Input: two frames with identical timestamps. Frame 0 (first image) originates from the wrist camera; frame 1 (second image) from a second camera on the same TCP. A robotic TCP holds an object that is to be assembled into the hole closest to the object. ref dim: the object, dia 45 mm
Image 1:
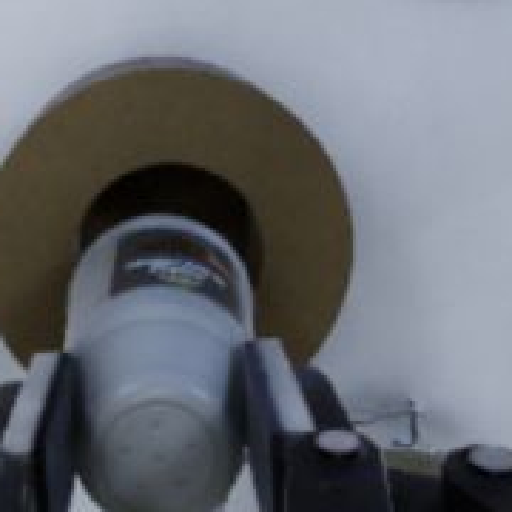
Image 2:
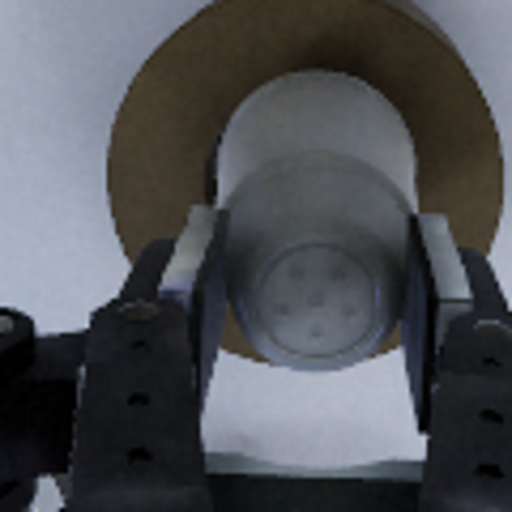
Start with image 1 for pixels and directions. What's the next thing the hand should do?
Tilt the object's tail end 2.8° right, pivoting on its leading end. Shift the object 3.9 mm right and 8.2 mm to the near side. Then guide it straight in.
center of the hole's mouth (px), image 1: (169, 255)
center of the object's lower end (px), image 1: (160, 301)
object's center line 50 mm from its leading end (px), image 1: (158, 395)
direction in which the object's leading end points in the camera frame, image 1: [-0.02, -0.14, 0.99]
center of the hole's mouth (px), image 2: (303, 185)
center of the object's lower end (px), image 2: (316, 164)
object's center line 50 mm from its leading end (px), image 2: (317, 251)
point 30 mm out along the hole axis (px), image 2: (294, 229)
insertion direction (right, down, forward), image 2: [0.05, -0.19, 0.98]
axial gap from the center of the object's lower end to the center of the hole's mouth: 9.5 mm
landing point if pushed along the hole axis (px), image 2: (318, 152)
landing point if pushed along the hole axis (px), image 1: (158, 288)
